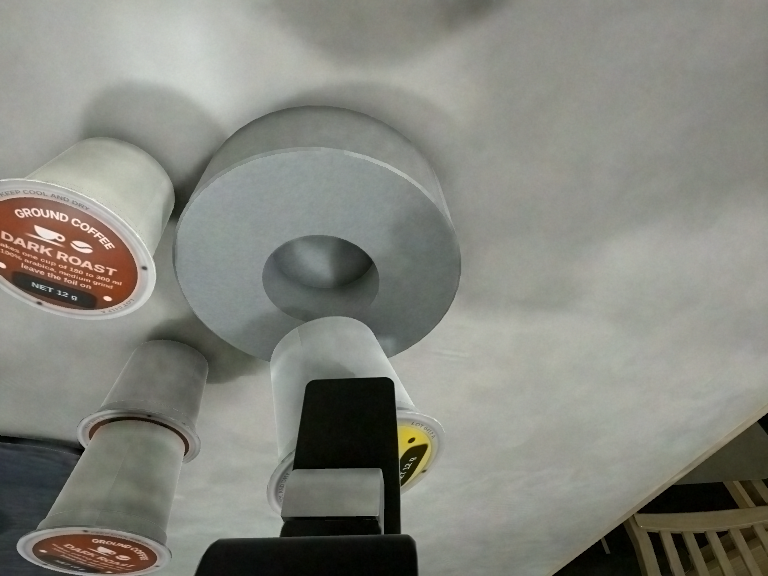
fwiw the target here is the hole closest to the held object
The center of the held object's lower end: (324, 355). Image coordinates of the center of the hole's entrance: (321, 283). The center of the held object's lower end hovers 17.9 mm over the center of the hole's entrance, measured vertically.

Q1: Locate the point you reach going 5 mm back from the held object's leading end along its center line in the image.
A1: (327, 365)
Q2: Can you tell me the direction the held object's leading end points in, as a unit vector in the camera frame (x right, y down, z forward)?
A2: [-0.33, -0.61, 0.72]
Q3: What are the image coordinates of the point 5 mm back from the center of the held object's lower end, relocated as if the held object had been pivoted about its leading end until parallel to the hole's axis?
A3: (323, 366)
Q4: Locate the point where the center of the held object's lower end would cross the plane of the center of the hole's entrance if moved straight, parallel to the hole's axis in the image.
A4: (326, 318)
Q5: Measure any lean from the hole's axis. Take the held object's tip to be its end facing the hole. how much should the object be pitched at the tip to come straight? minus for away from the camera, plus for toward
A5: +3°
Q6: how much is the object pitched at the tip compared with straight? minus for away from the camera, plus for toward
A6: -3°
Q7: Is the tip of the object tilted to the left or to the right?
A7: The tip is tilted to the left.
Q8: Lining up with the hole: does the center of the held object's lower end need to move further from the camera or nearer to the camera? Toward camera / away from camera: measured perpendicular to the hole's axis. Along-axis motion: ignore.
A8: Nearer
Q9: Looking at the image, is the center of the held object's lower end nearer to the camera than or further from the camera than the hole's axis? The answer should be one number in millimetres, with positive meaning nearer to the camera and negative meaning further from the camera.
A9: -17.4
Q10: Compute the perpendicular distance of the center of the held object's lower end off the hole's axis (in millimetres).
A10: 17.6
